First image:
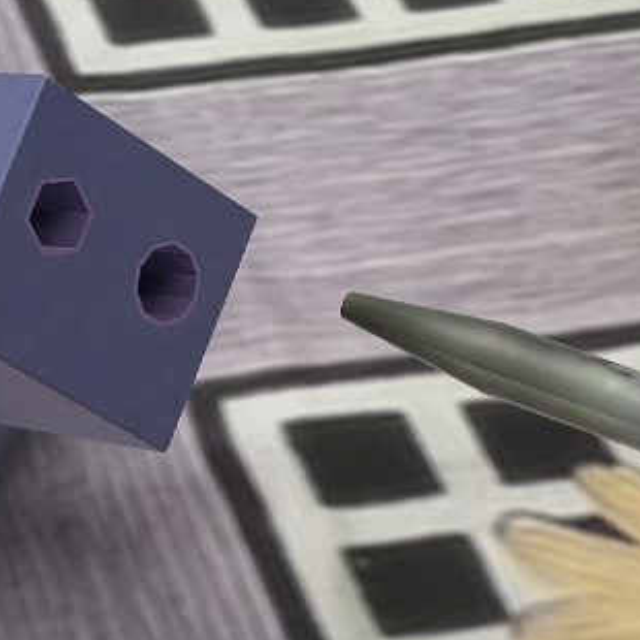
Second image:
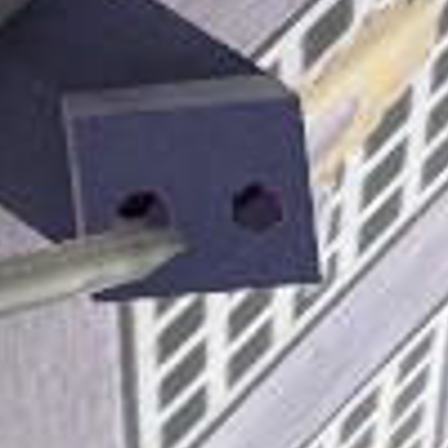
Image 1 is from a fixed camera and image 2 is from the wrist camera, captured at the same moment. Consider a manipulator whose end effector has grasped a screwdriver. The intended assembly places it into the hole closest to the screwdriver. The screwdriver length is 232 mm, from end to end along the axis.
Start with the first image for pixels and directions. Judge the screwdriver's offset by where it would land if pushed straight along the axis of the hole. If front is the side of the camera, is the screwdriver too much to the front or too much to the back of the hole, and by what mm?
Too much to the front, 2.5 mm.
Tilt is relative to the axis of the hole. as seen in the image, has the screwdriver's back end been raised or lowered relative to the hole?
it's been lowered.
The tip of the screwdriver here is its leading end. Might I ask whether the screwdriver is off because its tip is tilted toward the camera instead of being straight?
Yes
